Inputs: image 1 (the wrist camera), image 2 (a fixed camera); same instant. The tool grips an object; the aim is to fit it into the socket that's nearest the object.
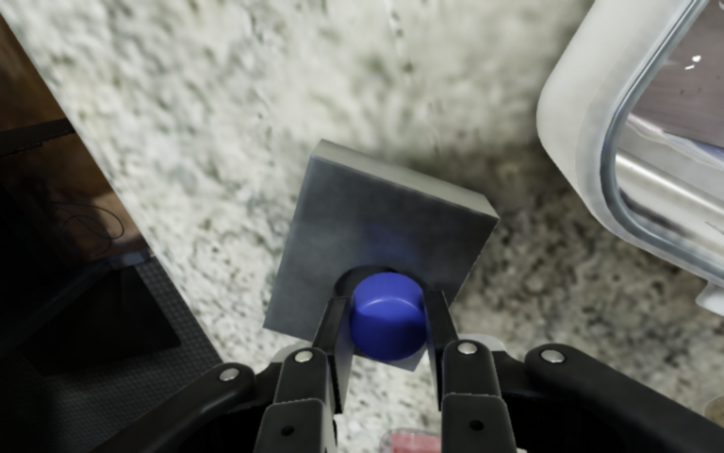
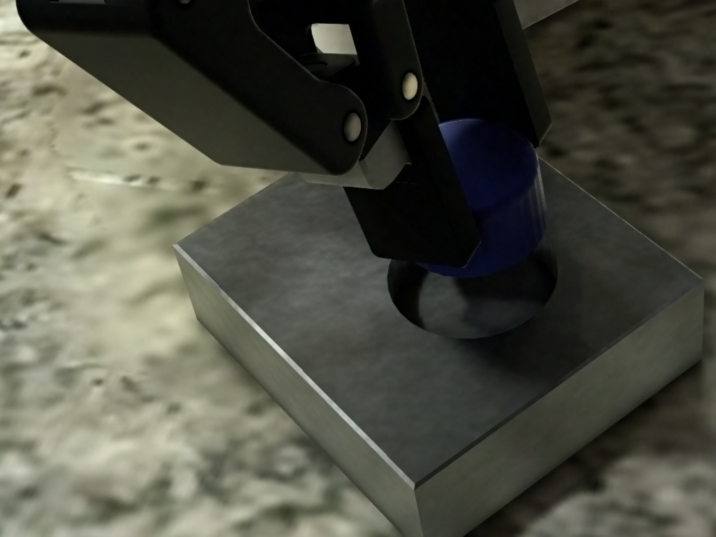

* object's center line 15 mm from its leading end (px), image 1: [388, 328]
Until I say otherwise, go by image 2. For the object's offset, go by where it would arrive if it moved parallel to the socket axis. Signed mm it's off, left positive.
-1.5 mm
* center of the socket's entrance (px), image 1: [372, 299]
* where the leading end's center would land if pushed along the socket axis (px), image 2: [475, 246]
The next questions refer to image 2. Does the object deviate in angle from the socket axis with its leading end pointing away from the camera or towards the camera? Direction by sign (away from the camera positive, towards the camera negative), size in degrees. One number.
-1
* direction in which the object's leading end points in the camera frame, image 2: [0.18, 0.67, 0.72]
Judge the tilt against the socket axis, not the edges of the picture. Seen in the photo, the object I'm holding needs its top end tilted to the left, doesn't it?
No
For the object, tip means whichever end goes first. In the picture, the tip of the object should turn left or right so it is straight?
left
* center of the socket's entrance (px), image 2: [472, 272]
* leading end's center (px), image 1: [388, 305]
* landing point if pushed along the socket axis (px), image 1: [388, 294]
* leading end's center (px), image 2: [472, 222]
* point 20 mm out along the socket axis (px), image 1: [371, 331]
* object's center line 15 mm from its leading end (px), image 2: [463, 170]
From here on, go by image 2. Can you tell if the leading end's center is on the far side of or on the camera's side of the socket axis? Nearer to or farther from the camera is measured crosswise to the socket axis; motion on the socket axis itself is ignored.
far side
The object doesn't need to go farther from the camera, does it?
No, it doesn't.
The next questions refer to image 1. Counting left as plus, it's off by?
-6.6 mm
